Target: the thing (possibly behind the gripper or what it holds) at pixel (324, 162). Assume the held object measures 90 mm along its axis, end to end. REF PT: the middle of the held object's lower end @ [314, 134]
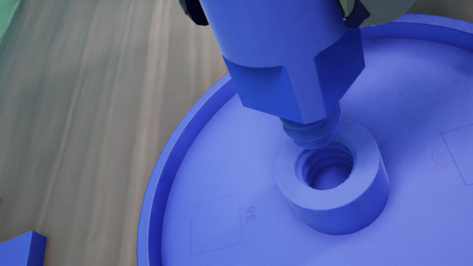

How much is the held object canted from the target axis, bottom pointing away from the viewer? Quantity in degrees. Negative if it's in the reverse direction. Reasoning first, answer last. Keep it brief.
If it were straight, the held object would be seen about 38° from end-on
It's seen about 45° from end-on
Its rear end leans 45 - 38 = 7° away from the viewer, so its bottom points toward the viewer
Answer: -7
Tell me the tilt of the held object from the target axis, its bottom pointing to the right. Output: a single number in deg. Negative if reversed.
-8
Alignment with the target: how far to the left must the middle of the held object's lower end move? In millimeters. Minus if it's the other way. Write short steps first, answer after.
Bottom at [314, 134], target at [324, 162]
Gap along the axis ≈ 17.7 mm
Pushed straight in, it lands at [326, 157]
Its miss has a component of 3.8 px to the right
Scale that way ≈ 2.46 px/mm
Offset = 3.8 / 2.46 = 1.5 mm
Answer: 1.5
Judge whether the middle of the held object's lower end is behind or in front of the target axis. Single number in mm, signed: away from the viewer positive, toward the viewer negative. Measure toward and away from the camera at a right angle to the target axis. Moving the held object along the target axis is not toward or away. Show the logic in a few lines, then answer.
Bottom at [314, 134], target at [324, 162]
Gap along the axis ≈ 17.7 mm
Pushed straight in, it lands at [326, 157]
Its miss has a component of 3.0 px away from the viewer
Scale that way ≈ 2.03 px/mm
Offset = 3.0 / 2.03 = 1.5 mm
Answer: 1.5
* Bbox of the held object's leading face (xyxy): [292, 117, 338, 151]
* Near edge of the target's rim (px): [337, 187]
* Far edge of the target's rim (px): [313, 139]
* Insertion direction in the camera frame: [0.41, 0.56, 0.72]
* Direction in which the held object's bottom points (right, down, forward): [0.31, 0.69, 0.66]
